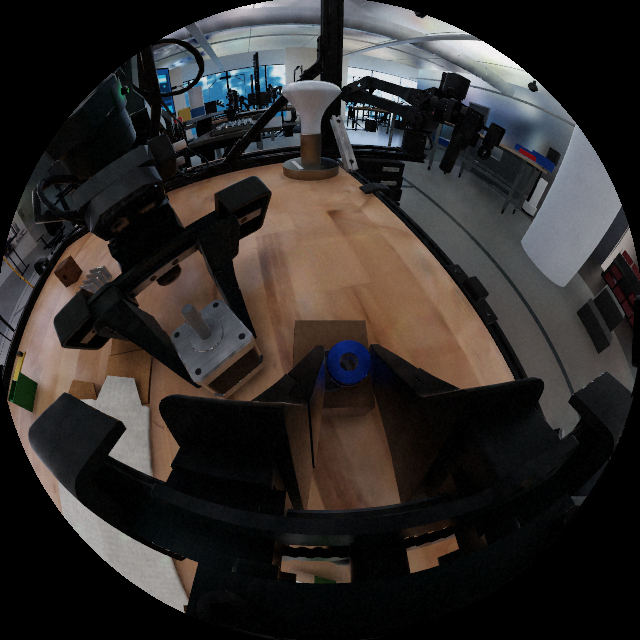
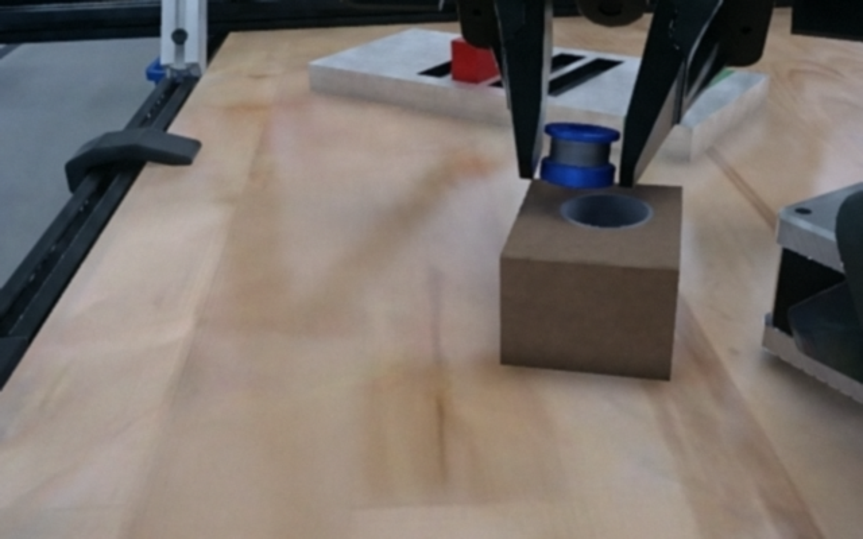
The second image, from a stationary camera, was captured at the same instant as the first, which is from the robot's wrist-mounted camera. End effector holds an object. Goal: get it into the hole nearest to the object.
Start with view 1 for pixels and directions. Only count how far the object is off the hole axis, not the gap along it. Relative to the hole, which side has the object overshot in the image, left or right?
Right
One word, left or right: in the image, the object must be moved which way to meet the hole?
left
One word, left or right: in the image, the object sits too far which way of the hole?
right
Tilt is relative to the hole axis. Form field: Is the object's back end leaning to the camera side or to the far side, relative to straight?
The back end leans 11° to the camera side.
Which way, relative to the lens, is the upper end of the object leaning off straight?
Toward the lens
